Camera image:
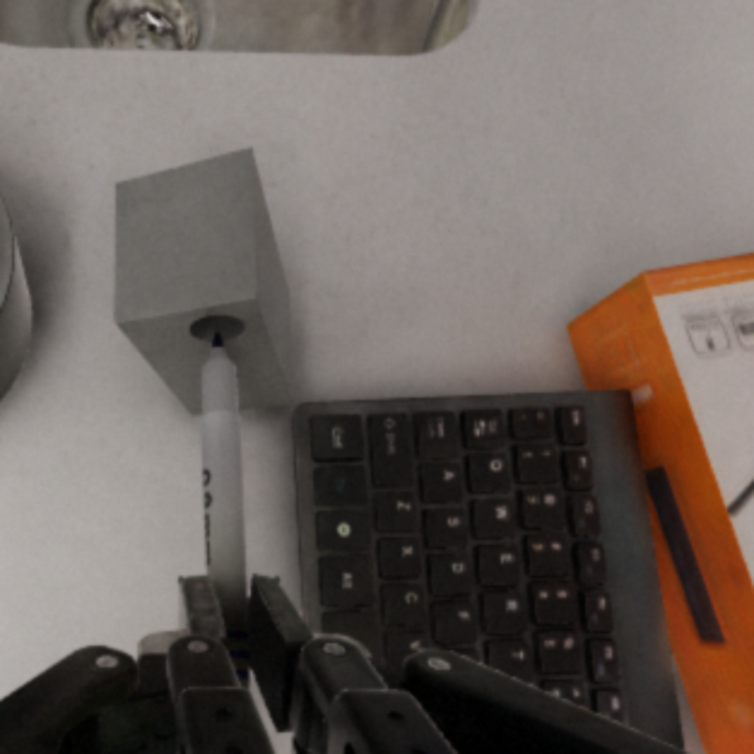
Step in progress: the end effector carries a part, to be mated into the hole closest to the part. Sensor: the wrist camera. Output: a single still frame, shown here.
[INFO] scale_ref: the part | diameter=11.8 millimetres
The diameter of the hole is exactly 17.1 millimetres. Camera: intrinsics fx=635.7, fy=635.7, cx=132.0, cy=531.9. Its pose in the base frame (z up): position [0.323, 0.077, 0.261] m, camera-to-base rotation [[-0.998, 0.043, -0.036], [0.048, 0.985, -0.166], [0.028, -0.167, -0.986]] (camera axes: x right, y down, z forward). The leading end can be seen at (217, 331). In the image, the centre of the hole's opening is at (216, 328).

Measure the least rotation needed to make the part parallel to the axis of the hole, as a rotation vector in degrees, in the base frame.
[-7, 0, 0]
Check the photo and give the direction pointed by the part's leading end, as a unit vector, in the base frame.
[-0.06, -0.99, -0.12]
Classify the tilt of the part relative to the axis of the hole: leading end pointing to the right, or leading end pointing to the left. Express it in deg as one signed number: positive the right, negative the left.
-1.0
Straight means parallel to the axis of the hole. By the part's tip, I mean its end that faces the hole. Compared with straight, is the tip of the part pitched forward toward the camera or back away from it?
The tip is pitched back away from the camera.
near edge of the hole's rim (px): (216, 314)
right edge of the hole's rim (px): (244, 327)
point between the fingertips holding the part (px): (227, 614)
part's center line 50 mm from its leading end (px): (222, 482)
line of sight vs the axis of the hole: 62.8°
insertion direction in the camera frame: [0.01, -0.99, 0.17]
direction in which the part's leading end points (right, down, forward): [0.00, -0.96, 0.28]
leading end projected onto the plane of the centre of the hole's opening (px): (217, 328)
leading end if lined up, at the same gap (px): (217, 331)
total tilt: 6.8°
